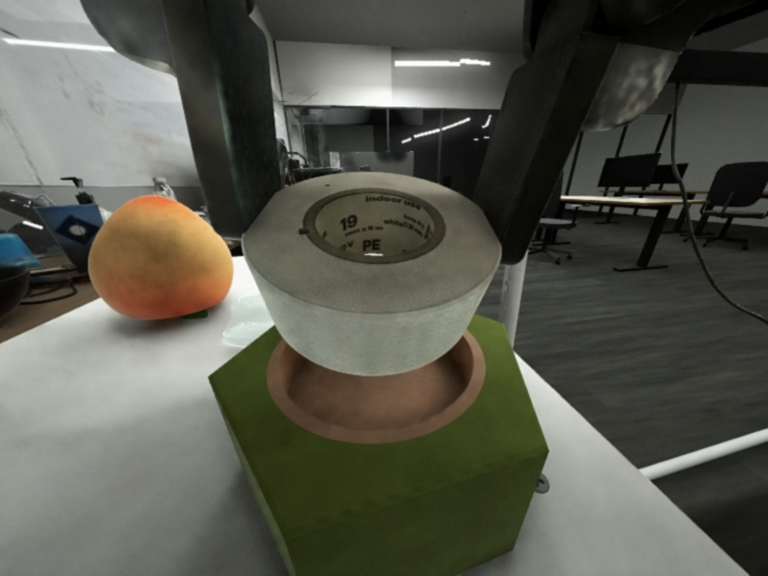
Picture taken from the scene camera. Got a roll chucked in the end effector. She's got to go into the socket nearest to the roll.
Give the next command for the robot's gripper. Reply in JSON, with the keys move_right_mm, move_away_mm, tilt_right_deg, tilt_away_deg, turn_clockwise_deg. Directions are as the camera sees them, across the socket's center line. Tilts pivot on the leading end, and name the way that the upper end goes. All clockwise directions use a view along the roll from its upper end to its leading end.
{"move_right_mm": 0.4, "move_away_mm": -0.3, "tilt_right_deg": -3, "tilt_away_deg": 23, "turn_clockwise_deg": 0}
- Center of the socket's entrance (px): (377, 345)
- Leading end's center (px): (373, 282)
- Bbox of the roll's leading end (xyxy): [269, 229, 472, 376]
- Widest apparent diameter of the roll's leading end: 202 px
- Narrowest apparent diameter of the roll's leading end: 147 px
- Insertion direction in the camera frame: [0.02, 0.92, 0.39]
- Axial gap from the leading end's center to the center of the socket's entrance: 20.9 mm
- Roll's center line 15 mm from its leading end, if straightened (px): (371, 228)
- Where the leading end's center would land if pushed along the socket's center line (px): (375, 344)
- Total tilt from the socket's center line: 24°
